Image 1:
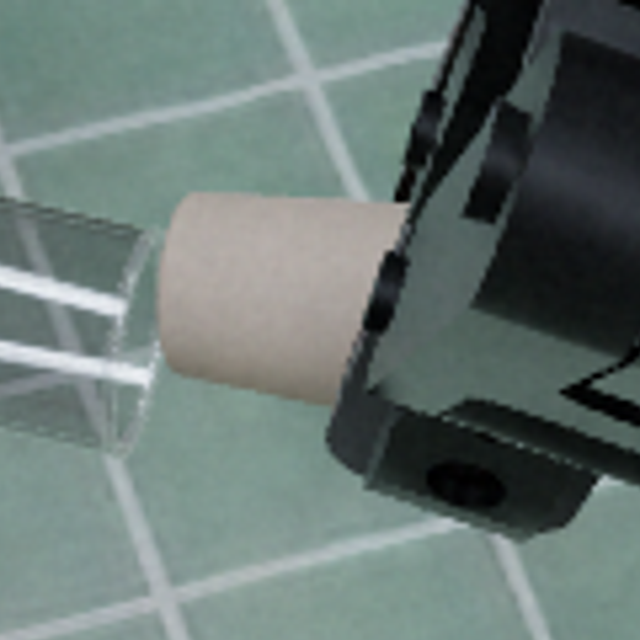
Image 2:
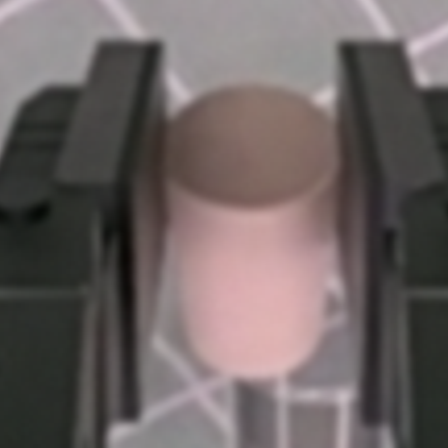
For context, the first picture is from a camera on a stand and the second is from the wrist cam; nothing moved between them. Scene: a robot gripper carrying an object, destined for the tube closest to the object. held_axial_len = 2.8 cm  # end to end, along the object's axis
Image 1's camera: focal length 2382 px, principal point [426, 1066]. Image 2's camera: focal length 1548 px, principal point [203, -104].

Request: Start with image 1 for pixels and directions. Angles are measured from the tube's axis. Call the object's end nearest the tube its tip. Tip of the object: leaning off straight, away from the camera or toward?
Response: Away

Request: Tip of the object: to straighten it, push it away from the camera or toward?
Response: Toward

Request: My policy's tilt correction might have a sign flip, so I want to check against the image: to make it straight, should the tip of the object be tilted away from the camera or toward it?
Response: The tip should be tilted toward the camera.

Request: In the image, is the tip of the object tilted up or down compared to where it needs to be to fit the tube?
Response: down

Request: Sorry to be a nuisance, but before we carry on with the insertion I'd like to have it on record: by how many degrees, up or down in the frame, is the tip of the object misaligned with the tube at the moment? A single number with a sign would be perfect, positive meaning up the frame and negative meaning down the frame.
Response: -5°

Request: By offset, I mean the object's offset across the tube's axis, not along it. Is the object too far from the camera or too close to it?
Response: Too far from the camera, by 3.2 mm.

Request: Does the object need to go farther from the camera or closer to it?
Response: Closer to the camera, by 3.2 mm.

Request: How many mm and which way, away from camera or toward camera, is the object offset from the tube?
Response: 3.2 mm away from the camera.

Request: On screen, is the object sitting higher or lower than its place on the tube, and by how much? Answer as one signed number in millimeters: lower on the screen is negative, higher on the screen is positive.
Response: +5.8 mm

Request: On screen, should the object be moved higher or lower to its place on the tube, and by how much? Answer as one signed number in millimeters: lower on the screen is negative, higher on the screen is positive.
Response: -5.8 mm
